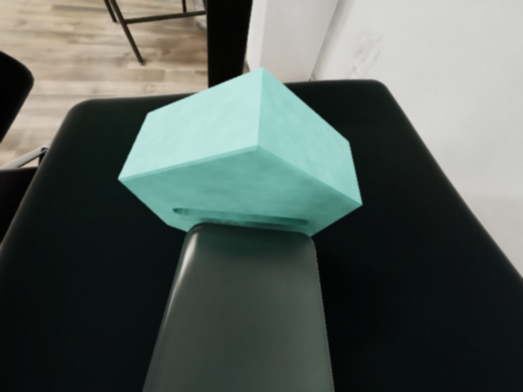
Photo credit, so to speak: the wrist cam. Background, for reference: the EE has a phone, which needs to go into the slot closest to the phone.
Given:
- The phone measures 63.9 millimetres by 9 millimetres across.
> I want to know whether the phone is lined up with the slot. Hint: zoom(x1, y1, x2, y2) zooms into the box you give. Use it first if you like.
zoom(110, 112, 390, 392)
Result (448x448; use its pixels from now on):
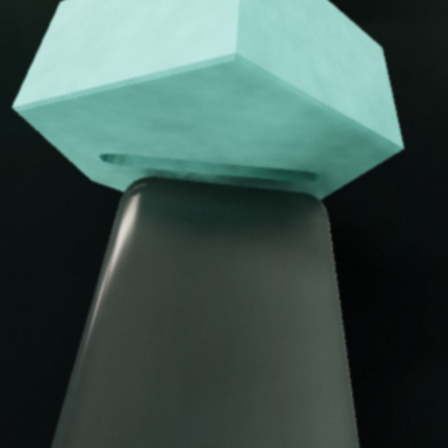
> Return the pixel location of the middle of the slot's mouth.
(215, 168)
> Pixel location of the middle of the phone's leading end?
(230, 186)
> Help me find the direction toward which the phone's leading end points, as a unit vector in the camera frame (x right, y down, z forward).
[0.03, -0.83, 0.56]
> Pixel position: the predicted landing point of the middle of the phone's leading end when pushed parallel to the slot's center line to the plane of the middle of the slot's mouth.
(230, 180)
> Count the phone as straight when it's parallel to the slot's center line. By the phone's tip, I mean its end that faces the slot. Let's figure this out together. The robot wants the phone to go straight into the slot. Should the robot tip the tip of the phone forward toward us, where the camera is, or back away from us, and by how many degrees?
Forward toward us, 8 degrees.
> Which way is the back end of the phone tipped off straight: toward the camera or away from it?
The back end is tipped toward the camera.
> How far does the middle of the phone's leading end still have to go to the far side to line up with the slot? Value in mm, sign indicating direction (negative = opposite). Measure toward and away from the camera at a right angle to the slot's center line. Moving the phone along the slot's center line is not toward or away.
-10
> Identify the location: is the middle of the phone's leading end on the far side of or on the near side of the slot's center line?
far side
